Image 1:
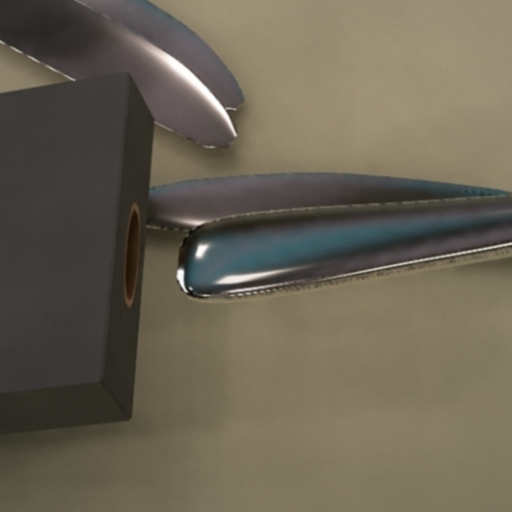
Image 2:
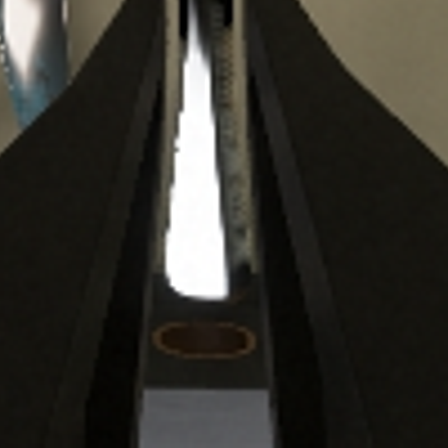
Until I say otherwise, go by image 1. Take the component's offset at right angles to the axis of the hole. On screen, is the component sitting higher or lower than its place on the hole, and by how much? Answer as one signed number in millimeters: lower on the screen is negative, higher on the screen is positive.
-3 mm
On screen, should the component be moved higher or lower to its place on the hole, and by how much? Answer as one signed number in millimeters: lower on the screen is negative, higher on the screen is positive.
+3 mm
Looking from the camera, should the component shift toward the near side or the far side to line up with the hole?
Near side
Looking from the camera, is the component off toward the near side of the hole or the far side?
Far side
